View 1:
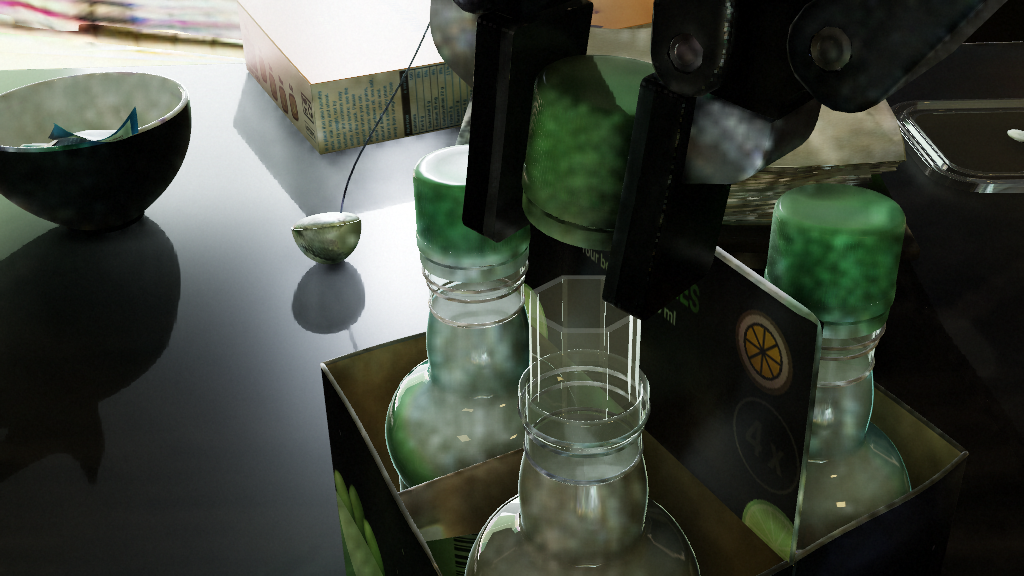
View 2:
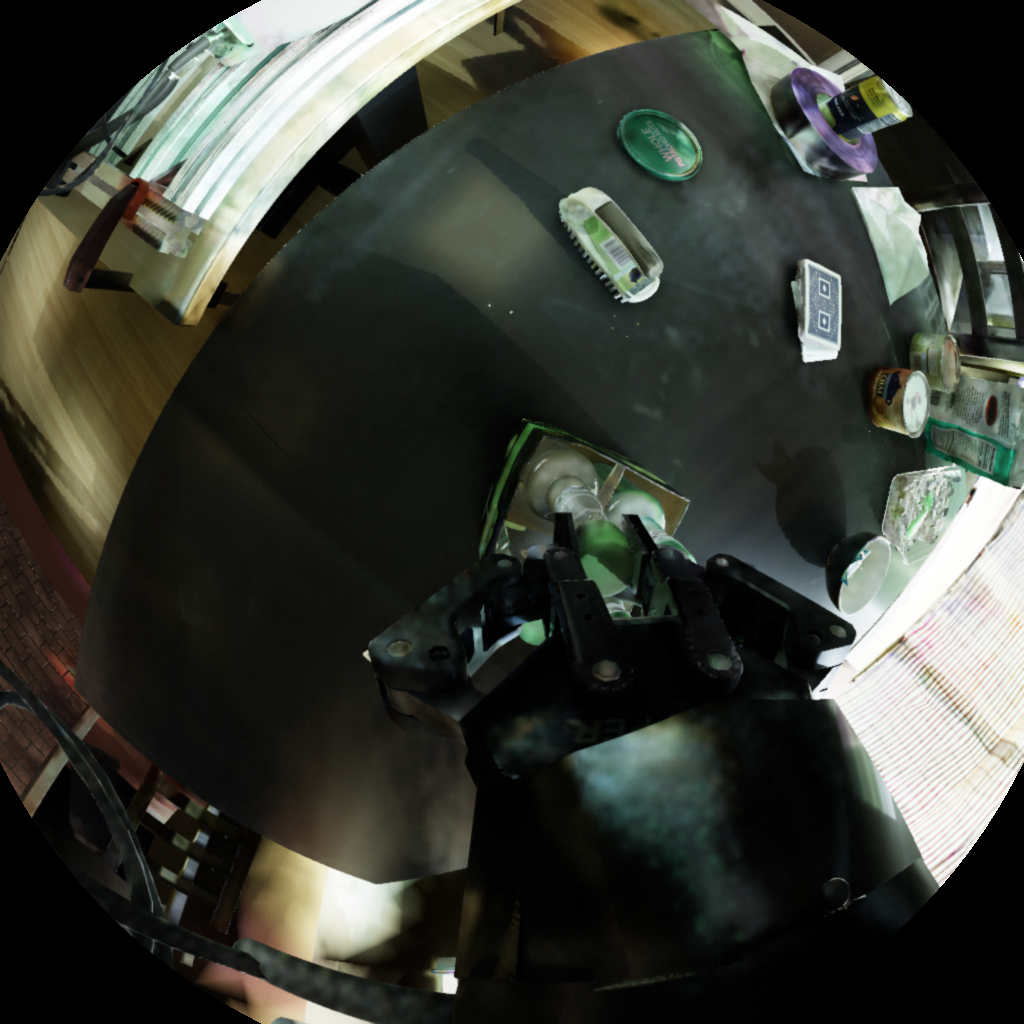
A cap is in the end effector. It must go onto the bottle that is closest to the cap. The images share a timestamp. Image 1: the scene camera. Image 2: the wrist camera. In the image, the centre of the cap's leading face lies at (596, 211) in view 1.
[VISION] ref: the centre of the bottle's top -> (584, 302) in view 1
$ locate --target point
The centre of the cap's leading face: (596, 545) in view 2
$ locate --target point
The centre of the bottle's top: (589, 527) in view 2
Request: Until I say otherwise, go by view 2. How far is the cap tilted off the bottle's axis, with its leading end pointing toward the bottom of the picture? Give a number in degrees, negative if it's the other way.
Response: -1
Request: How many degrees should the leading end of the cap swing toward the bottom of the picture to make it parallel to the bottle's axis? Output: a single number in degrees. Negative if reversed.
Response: 1
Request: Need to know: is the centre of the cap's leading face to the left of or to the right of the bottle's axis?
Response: left
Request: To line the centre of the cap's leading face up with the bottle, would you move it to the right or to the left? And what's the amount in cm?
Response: right, 0.18 cm
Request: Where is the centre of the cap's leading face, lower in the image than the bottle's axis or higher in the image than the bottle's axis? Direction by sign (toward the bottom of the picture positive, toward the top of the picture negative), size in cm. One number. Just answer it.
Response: 0.06
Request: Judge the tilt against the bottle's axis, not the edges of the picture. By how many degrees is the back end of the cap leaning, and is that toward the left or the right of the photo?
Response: 8°, toward the left.
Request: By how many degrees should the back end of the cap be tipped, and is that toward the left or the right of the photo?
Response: 8°, toward the right.
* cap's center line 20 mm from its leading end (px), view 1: (614, 99)
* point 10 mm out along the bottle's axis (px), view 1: (585, 252)
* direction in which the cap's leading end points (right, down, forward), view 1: [-0.09, 0.82, 0.56]
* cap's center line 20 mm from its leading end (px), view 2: (603, 568)
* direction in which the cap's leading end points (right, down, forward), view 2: [0.05, -0.37, 0.93]
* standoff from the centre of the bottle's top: 1.81 cm
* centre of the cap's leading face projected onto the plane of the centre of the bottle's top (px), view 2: (586, 529)
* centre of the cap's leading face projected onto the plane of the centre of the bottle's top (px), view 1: (595, 304)
